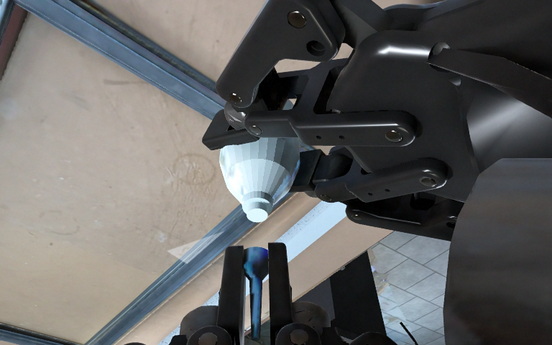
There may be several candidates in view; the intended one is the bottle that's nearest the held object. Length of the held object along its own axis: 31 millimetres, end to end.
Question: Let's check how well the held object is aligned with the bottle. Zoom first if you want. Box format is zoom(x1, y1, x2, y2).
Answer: zoom(150, 140, 320, 310)
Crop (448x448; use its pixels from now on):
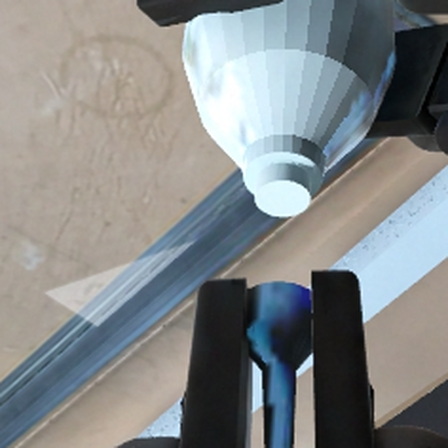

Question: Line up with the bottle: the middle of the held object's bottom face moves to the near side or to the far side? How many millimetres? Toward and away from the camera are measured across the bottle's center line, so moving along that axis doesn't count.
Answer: far side, 2 mm

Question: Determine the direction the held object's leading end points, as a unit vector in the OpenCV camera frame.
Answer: [-0.02, -0.70, 0.72]

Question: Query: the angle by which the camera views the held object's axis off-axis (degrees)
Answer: 56°

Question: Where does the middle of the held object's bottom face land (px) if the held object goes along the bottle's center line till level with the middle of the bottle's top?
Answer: x=281, y=191

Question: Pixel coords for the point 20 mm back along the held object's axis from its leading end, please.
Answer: x=276, y=437

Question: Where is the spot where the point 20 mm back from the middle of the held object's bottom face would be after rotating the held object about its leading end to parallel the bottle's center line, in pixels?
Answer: x=277, y=436

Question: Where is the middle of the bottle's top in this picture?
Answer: x=282, y=199

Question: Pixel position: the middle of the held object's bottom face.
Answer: x=279, y=308

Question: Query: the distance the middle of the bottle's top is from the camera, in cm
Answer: 17.2 cm
